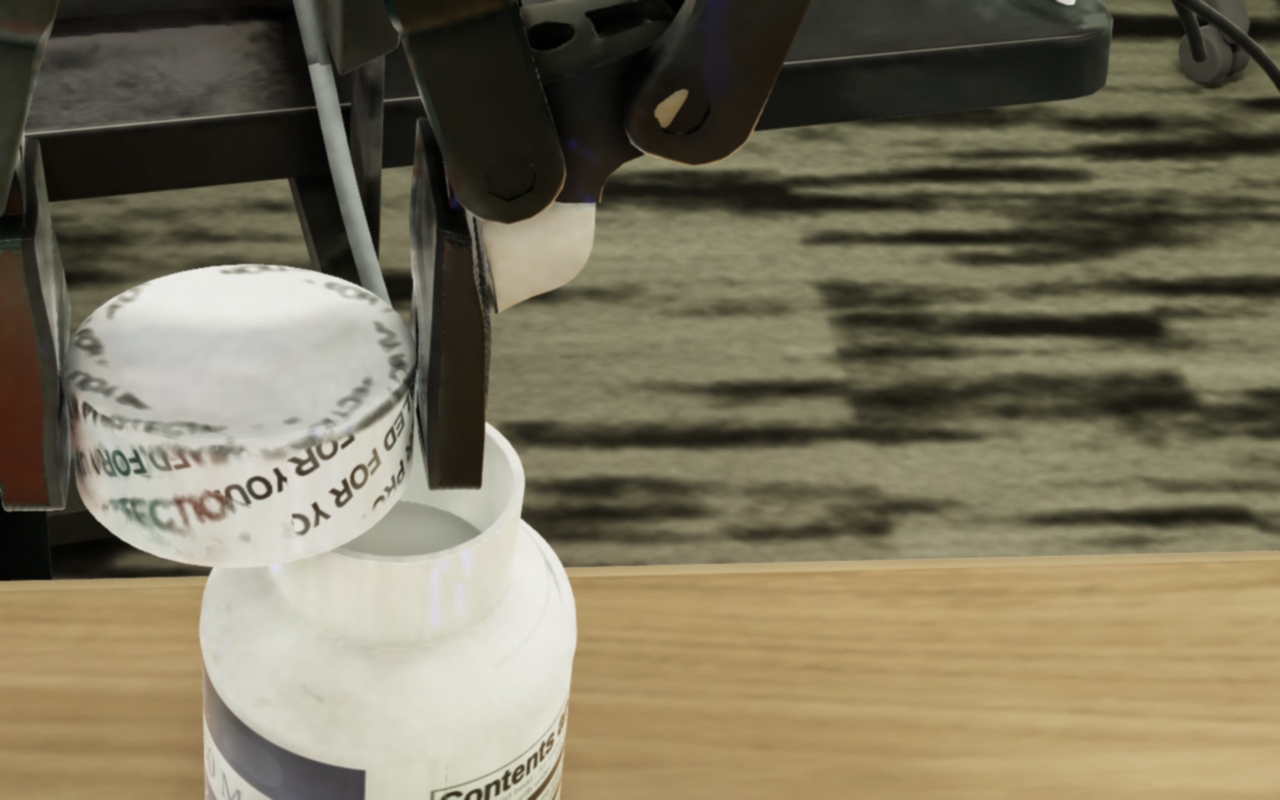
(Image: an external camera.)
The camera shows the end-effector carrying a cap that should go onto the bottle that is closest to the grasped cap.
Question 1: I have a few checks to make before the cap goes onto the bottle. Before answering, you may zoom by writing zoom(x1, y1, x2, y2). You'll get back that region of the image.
zoom(0, 40, 760, 800)
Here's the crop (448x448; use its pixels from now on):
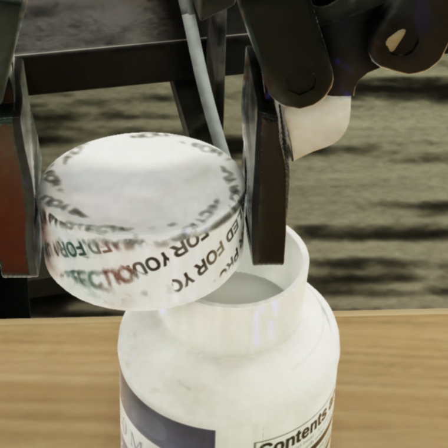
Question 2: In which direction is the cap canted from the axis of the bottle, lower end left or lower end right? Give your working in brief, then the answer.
Lower end at (145, 256)
10 mm back along its center line: (143, 213)
If it were straight, that would be at (144, 216)
The difference has a component of 1.5 px left
At about 5.27 px/mm, that's 1.5 / 5.27 = 0.3 mm
Its top leans asin(0.3 / 10) = 2° that way, so its lower end points right
So: Right
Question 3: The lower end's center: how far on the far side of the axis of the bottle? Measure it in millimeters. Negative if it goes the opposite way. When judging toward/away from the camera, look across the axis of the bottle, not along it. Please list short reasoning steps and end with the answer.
Lower end at (145, 256), bottle at (233, 257)
Gap along the axis ≈ 3.1 mm
Pushed straight on, it lands at (145, 268)
Its miss has a component of 12.3 px towards the camera
Scale that way ≈ 3.25 px/mm
Offset = 12.3 / 3.25 = 3.8 mm
So: -3.8
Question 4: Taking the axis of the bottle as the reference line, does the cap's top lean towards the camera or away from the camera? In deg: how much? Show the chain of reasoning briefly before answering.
If it were straight, the cap would be seen about 50° from end-on
It's seen about 55° from end-on
Its top leans 55 - 50 = 5° away from the camera, so its lower end points towards the camera
So: Away, 5°
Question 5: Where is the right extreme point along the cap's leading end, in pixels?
(242, 255)
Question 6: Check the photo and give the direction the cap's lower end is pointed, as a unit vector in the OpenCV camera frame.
[-0.05, 0.83, 0.55]
